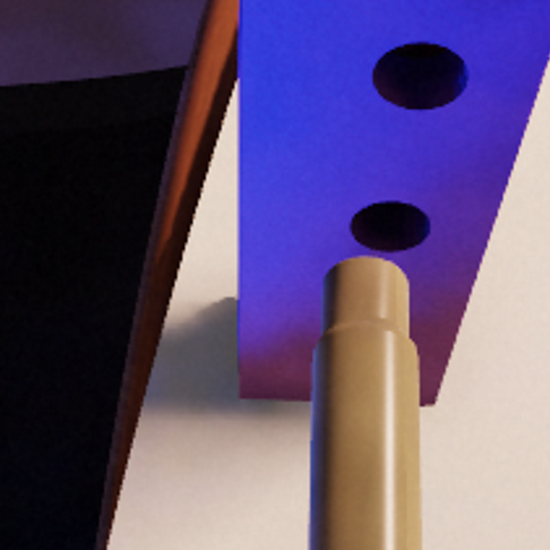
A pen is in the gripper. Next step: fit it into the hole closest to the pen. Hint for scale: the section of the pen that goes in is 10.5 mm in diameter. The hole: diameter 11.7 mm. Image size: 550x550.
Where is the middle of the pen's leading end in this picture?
(365, 279)
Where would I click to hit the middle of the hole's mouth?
(420, 77)
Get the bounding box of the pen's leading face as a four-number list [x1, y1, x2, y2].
[322, 253, 407, 304]
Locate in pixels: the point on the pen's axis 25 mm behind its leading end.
(365, 485)
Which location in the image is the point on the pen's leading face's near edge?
(363, 253)
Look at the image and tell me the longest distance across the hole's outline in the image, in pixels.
97 px
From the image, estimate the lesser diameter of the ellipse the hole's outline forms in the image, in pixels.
68 px
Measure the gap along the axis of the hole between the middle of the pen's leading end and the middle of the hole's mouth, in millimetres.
33 mm
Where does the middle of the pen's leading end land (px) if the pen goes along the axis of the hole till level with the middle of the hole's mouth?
(362, 78)
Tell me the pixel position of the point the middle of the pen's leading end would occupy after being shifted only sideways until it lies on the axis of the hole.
(431, 278)
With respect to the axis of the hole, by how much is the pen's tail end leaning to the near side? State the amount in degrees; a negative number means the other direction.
0
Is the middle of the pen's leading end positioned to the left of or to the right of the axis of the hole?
left
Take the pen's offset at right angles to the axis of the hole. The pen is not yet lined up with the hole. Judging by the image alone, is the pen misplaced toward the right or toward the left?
Toward the left
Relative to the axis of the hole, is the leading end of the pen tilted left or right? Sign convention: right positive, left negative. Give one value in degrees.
0
